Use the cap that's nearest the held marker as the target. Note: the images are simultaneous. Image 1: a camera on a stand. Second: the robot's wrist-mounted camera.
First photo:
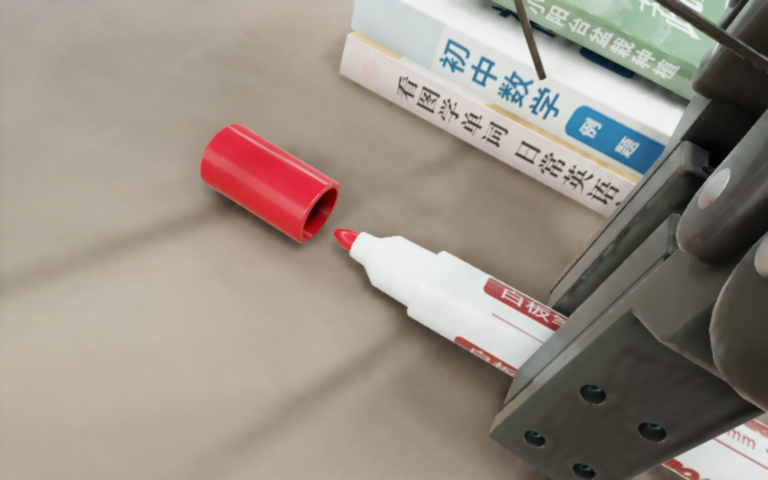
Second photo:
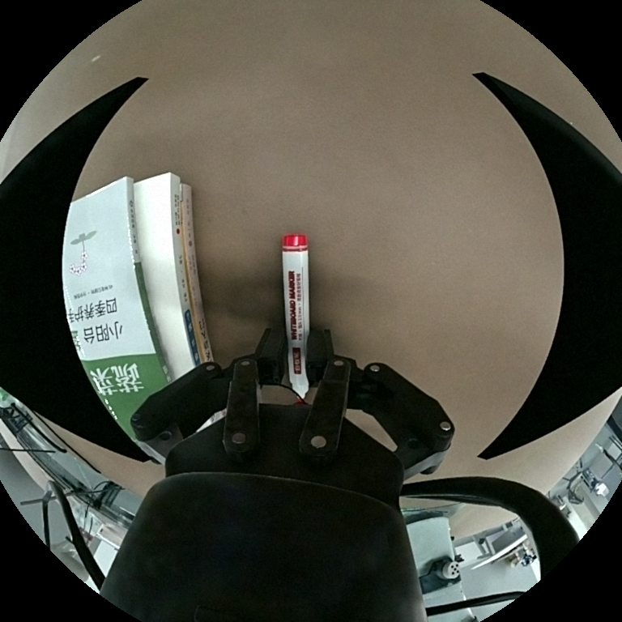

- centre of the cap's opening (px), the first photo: (320, 213)
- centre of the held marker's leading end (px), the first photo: (335, 231)
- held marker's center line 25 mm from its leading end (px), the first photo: (428, 284)
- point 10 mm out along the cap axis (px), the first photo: (355, 235)
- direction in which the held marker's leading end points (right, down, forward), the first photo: [-0.85, -0.47, 0.22]
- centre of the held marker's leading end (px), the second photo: (301, 401)
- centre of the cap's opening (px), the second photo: (300, 406)
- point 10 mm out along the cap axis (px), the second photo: (300, 398)
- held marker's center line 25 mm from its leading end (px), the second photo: (300, 378)
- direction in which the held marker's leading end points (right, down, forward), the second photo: [0.01, 0.93, 0.37]
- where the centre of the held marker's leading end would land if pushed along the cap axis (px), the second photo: (301, 405)
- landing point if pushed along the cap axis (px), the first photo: (317, 220)
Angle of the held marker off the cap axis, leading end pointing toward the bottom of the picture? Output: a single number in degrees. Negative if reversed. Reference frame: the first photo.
2
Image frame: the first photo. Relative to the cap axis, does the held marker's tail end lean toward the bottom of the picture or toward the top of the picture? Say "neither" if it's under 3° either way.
neither
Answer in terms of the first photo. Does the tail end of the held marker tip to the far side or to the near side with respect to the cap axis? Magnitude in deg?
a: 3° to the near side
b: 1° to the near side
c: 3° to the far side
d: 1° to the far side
a
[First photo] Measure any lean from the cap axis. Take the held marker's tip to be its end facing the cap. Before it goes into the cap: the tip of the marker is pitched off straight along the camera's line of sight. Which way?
Away from the lens
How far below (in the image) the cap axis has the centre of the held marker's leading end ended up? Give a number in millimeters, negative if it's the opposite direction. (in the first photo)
1.7
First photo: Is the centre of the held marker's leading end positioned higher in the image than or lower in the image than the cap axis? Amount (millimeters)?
1.7 mm lower
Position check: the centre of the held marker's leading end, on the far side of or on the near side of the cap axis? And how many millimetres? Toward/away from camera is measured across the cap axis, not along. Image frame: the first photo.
1.3 mm to the far side
